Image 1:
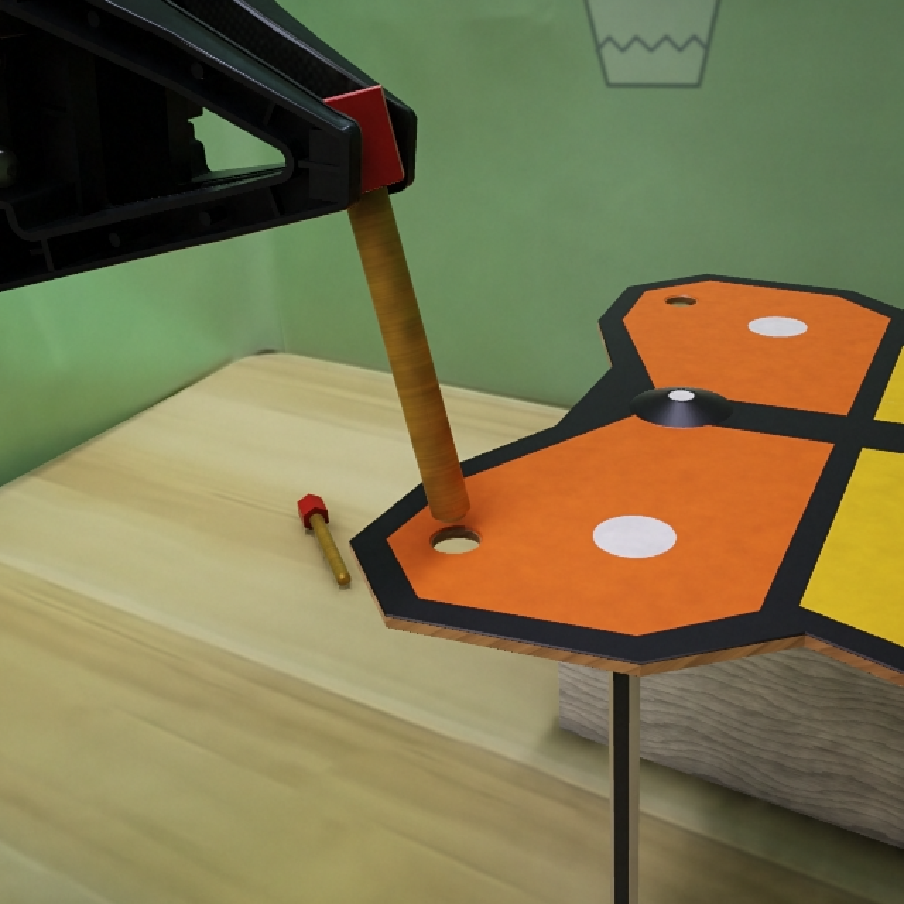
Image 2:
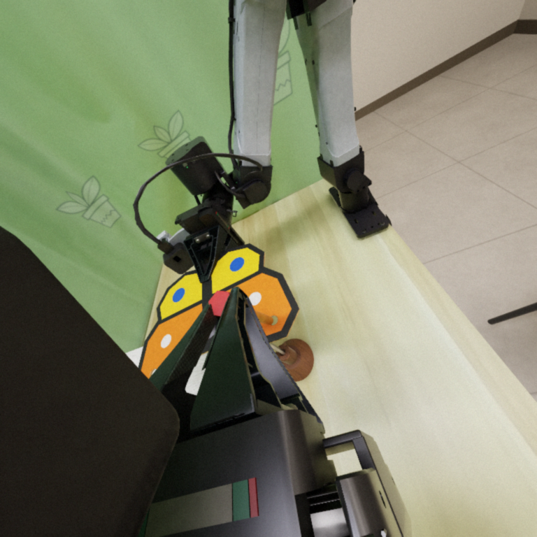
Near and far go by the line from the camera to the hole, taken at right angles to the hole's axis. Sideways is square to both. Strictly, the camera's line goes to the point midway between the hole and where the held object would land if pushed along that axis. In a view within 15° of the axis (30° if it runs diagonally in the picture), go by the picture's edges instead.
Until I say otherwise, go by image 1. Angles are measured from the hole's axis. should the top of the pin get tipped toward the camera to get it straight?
yes
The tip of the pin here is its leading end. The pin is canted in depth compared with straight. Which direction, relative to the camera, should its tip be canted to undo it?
Away from the camera
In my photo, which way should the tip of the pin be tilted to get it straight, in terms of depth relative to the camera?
Away from the camera
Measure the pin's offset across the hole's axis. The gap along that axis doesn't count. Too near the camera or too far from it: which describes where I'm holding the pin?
Too far from it.
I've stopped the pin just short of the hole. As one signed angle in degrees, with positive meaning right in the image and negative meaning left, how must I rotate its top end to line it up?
10°
